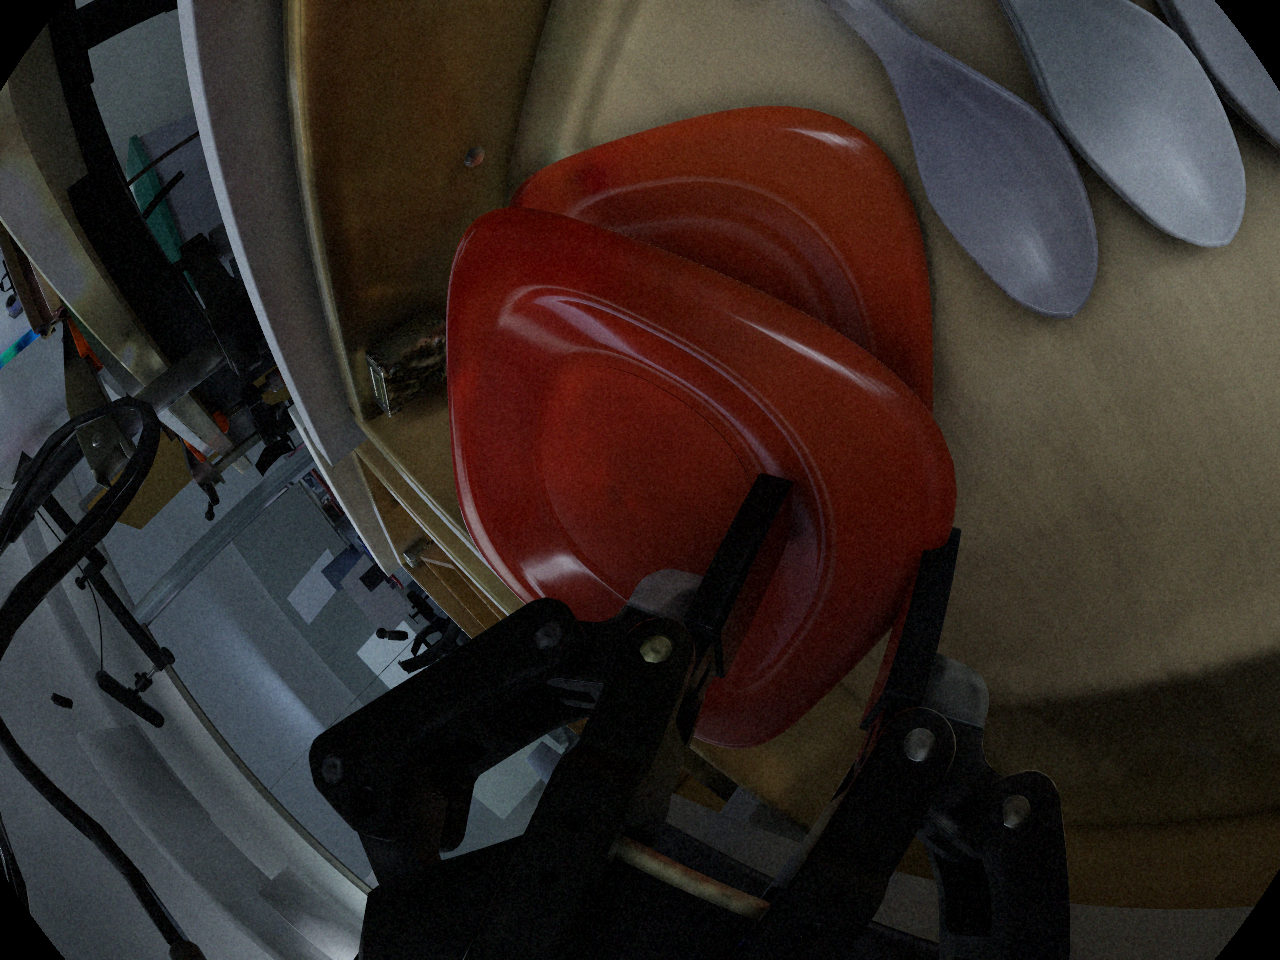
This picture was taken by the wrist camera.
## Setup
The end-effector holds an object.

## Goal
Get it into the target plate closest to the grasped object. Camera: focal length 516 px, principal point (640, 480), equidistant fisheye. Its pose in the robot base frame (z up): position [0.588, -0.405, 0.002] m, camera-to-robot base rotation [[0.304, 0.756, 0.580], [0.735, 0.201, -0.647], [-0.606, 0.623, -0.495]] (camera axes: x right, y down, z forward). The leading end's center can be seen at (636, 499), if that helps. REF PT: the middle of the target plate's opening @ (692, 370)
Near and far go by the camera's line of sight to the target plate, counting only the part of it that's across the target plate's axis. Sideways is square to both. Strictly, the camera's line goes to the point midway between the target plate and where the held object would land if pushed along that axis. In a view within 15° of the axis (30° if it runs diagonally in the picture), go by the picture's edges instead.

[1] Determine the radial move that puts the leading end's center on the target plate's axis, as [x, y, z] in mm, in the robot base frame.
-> [-15.6, -7.3, 0.0]

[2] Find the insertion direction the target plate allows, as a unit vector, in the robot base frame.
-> [0.00, 0.00, -1.00]

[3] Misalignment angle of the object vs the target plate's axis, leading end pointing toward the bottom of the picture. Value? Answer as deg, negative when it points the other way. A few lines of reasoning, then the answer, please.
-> Leading end at (636, 499)
10 mm back along its center line: (614, 516)
If it were straight, that would be at (615, 522)
The difference has a component of 5.1 px toward the top of the picture
At about 3.53 px/mm, that's 5.1 / 3.53 = 1.4 mm
Its tail end leans asin(1.4 / 10) = 8° that way, so its leading end points toward the bottom of the picture
=> 8

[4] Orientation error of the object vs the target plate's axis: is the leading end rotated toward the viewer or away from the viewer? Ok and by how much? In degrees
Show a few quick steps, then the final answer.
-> If it were straight, the object would be seen about 62° from end-on
It's seen about 51° from end-on
Its tail end leans 62 - 51 = 11° toward the viewer, so its leading end points away from the viewer
=> away, 11°

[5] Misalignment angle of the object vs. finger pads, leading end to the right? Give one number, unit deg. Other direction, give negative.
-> 7

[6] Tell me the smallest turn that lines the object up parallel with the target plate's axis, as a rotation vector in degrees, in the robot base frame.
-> [3, 14, 0]

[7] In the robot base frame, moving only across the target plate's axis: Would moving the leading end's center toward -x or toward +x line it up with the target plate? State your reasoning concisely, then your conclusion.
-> Move toward the bottom of the picture ≈ -16.7 mm, along [0.77, 0.64, 0.00]
Move away from the viewer ≈ -4.4 mm, along [0.64, -0.77, 0.00]
x: -16.7 × 0.77 + -4.4 × 0.64 = -15.7 mm
=> -x
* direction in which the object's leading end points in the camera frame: [0.62, -0.44, 0.65]
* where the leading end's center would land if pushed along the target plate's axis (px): (720, 410)
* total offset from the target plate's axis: 17.3 mm
